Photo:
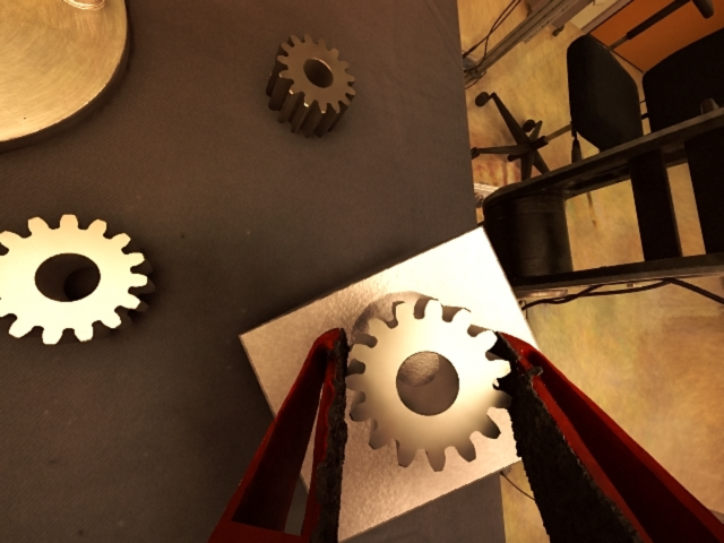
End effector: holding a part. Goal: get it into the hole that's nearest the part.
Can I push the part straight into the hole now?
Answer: Not yet. Tilt the part's back end 3 degrees right and 4 degrees down in the image, pivoting on its leading end. Then push it straight in.
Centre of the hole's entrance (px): [406, 347]
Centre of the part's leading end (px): [415, 362]
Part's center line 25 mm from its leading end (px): [427, 382]
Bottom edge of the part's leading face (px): [416, 429]
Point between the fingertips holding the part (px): [416, 347]
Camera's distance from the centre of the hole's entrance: 13.0 cm
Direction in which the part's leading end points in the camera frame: [0.05, 0.09, 0.99]

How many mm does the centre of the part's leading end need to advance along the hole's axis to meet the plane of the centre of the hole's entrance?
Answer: Hard to tell from nearly end-on: probably 17 to 31 mm. A look from the side would settle it.
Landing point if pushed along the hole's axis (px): [406, 347]
